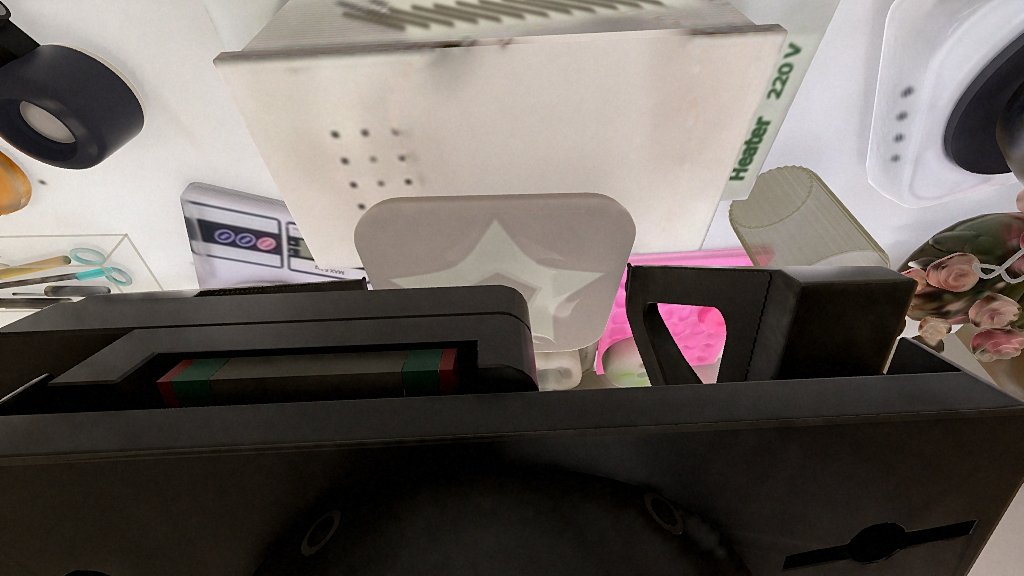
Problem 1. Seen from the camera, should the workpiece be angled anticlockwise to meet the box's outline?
Yes
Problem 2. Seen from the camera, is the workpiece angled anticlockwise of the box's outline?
No
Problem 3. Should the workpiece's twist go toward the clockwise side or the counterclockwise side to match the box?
counterclockwise
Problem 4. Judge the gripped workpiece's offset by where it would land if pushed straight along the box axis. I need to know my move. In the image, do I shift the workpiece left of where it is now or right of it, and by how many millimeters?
Right of it, 4.0 mm
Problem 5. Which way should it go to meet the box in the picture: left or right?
Right
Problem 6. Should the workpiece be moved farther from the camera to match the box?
No
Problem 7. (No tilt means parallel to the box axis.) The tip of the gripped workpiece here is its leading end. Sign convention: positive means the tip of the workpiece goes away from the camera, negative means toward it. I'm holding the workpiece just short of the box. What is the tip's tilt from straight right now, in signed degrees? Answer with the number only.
-4
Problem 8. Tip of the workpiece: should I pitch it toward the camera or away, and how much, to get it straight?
Away, 4°
